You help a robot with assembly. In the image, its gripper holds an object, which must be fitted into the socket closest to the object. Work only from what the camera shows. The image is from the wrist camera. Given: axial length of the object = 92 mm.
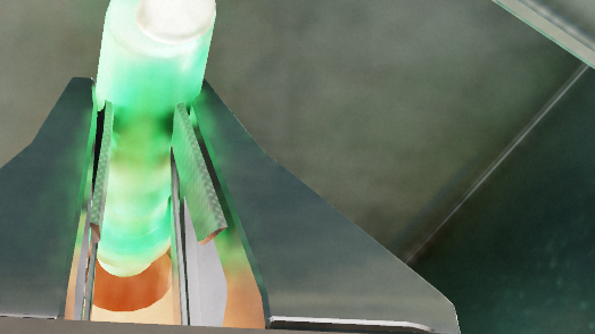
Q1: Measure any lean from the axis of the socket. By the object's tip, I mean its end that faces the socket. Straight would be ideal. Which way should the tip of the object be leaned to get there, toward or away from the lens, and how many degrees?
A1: Toward the lens, 16°
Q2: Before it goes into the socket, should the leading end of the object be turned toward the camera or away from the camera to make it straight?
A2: toward
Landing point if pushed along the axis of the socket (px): [125, 255]
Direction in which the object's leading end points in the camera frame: [-0.06, 0.49, 0.87]
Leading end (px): [126, 251]
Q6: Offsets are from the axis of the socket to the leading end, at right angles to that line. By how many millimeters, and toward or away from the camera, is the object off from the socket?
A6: 4.4 mm away from the camera.
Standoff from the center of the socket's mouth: 1.5 mm
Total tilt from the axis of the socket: 16 degrees
